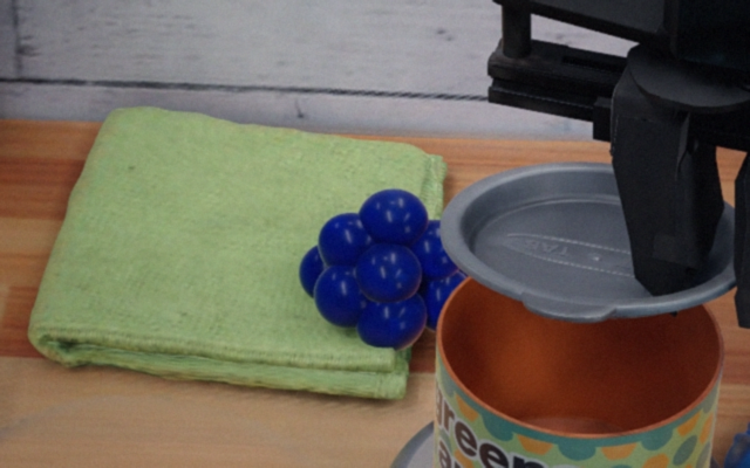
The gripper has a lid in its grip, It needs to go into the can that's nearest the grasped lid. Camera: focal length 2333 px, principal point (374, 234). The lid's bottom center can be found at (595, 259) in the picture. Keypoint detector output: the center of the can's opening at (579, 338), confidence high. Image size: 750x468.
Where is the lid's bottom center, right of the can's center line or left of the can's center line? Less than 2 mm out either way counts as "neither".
neither
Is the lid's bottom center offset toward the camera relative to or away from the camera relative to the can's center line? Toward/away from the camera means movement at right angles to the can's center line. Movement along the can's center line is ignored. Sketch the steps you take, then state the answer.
Bottom at (595, 259), can at (579, 338)
Gap along the axis ≈ 28.3 mm
Pushed straight in, it lands at (584, 359)
Its miss has a component of 20.5 px toward the camera
Scale that way ≈ 3.03 px/mm
Offset = 20.5 / 3.03 = 6.8 mm
Answer: Toward
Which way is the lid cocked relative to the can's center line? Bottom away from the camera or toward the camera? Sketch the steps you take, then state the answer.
If it were straight, the lid would be seen about 51° from end-on
It's seen about 62° from end-on
Its upper end leans 62 - 51 = 11° away from the camera, so its bottom points toward the camera
Answer: Toward
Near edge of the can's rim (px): (569, 433)
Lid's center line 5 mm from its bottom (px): (597, 238)
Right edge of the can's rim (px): (720, 353)
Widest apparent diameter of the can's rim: 275 px
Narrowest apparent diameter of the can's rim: 179 px
